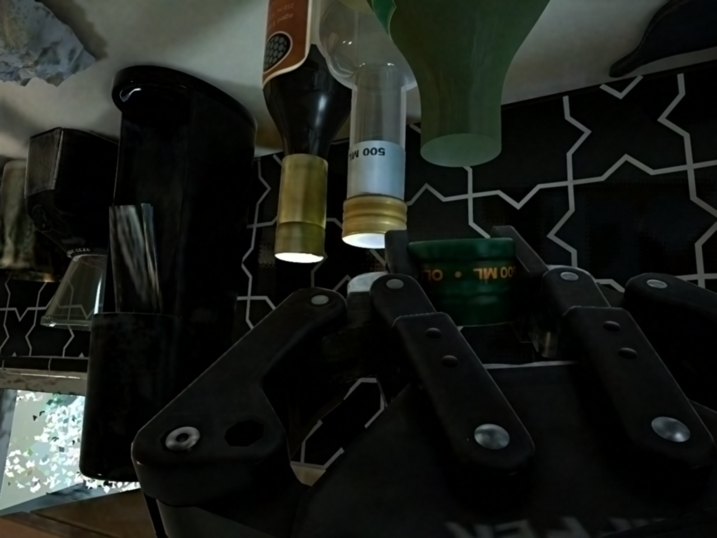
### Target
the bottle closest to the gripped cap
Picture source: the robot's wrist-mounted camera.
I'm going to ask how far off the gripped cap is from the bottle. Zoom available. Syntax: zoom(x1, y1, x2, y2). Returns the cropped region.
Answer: zoom(310, 30, 610, 330)
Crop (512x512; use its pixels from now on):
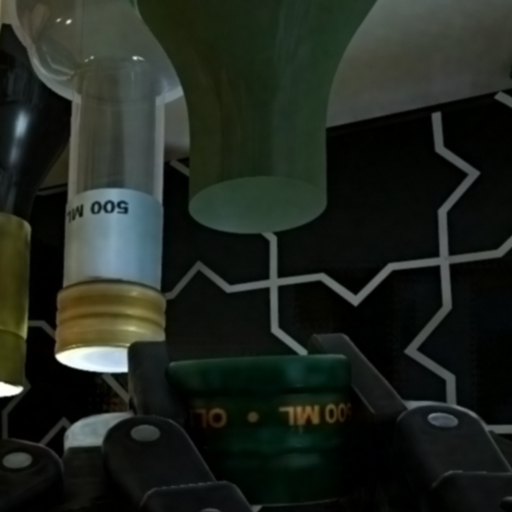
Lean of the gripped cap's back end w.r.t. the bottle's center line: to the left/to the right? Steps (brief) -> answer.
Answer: Leading end at (255, 359)
20 mm back along its center line: (259, 476)
If it were straight, that would be at (255, 475)
The difference has a component of 4.2 px to the right
At about 6.04 px/mm, that's 4.2 / 6.04 = 0.7 mm
Its back end leans asin(0.7 / 20) = 2° that way, so its leading end points to the left
Final answer: right
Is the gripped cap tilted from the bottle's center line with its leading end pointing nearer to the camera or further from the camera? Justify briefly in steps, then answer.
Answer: If it were straight, the gripped cap would be seen about 75° from end-on
It's seen about 89° from end-on
Its back end leans 89 - 75 = 14° further from the camera, so its leading end points nearer to the camera
Final answer: nearer
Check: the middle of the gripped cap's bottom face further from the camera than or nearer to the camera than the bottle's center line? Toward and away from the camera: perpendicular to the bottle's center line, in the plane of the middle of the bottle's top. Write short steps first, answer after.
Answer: Leading end at (255, 359), bottle at (256, 207)
Gap along the axis ≈ 31.2 mm
Pushed straight on, it lands at (256, 188)
Its miss has a component of 18.2 px nearer to the camera
Scale that way ≈ 2.35 px/mm
Offset = 18.2 / 2.35 = 7.7 mm
Final answer: nearer
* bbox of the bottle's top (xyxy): [188, 176, 327, 233]
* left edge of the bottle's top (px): (188, 209)
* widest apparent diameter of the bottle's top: 139 px
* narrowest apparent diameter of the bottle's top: 57 px
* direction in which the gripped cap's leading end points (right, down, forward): [-0.04, -1.00, -0.02]
